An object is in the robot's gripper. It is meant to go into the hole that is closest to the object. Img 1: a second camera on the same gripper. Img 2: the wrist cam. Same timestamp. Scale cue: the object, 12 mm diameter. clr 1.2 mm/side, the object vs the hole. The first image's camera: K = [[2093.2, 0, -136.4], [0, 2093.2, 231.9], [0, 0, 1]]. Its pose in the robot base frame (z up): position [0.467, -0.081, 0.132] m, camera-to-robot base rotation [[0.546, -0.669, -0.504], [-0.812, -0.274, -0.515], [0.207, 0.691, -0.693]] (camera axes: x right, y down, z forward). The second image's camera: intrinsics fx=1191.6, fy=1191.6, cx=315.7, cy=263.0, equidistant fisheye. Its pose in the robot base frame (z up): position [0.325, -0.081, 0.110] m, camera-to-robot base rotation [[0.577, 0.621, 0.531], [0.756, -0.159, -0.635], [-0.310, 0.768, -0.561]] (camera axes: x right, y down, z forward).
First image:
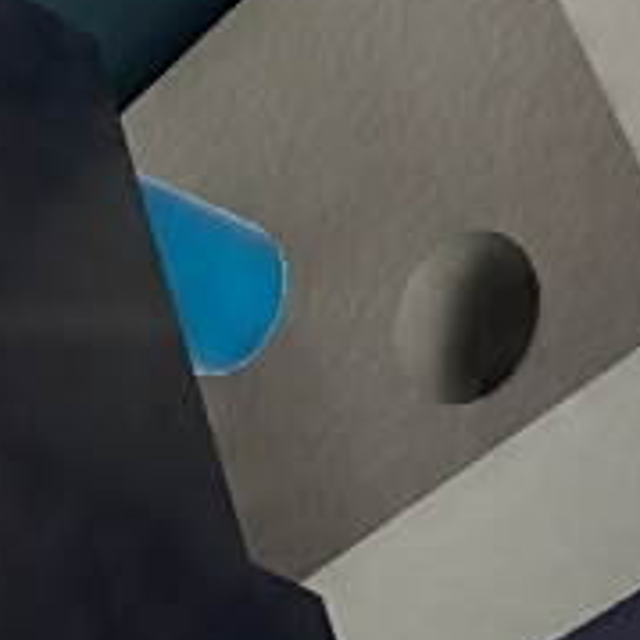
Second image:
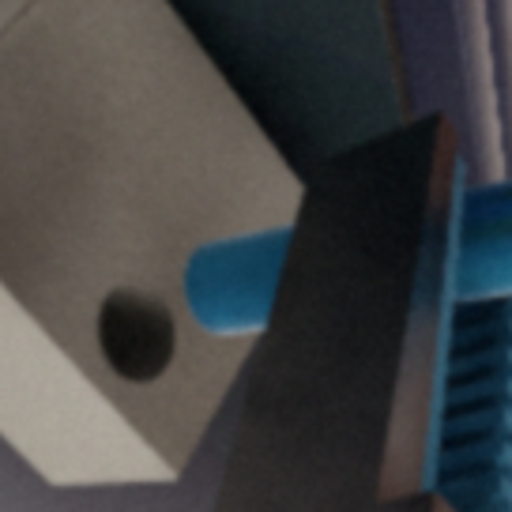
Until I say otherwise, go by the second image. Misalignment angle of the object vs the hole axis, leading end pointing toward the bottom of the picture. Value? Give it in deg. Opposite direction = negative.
-1
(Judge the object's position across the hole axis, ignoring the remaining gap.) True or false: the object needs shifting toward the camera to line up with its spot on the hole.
False
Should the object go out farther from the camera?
Yes
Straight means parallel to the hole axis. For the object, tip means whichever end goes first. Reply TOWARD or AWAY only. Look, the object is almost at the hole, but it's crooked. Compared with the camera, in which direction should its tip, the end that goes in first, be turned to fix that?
AWAY
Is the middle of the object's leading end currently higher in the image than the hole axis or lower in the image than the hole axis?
Higher
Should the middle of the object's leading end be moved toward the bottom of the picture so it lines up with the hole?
Yes
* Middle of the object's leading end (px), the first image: [227, 300]
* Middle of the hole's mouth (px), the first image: [464, 317]
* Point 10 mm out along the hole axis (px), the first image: [378, 284]
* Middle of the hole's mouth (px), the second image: [137, 331]
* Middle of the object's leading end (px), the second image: [215, 288]
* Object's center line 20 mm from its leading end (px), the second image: [341, 266]
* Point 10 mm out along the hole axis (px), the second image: [185, 323]
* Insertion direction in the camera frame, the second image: [-0.76, 0.16, 0.64]
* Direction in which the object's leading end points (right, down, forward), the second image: [-0.78, 0.14, 0.61]
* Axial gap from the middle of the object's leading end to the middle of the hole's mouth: 21 mm
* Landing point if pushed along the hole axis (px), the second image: [109, 310]
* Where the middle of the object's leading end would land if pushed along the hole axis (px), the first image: [418, 367]
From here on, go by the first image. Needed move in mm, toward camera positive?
3 mm
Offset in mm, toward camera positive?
-3 mm
